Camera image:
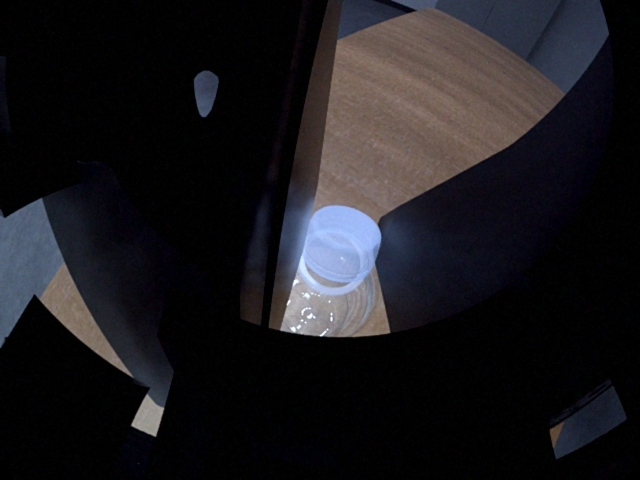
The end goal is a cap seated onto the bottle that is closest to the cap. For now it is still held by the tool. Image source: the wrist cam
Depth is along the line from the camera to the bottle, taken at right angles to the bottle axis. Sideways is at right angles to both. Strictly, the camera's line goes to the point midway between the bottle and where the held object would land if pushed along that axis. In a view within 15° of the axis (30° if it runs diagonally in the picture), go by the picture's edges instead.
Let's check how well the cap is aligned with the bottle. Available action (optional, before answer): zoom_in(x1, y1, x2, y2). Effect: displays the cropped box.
zoom_in(260, 200, 400, 340)
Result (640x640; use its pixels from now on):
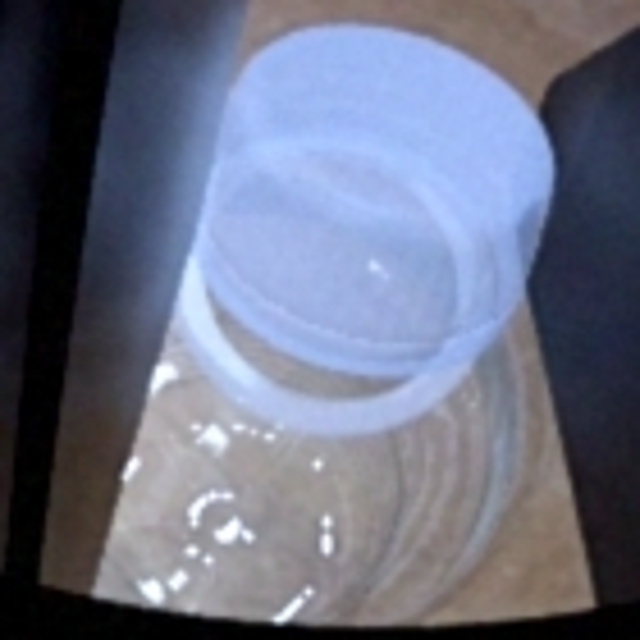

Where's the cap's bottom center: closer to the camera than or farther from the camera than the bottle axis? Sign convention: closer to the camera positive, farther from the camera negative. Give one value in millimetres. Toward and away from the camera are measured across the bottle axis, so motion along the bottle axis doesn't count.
+0.3

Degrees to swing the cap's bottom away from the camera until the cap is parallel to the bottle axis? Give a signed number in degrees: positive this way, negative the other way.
+26

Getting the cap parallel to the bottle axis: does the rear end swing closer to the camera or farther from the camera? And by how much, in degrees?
closer, 26 deg

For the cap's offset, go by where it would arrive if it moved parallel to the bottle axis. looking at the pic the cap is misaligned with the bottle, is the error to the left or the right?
to the right
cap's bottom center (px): (355, 245)
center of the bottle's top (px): (335, 271)
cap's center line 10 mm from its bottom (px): (388, 154)
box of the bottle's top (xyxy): [167, 122, 494, 434]
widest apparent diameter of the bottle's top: 333 px
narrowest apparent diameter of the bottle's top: 309 px
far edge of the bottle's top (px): (398, 136)
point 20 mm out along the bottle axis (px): (376, 180)
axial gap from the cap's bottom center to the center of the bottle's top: 7.9 mm
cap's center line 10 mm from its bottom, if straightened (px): (377, 198)
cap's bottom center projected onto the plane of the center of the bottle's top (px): (341, 277)
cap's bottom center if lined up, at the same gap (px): (349, 239)
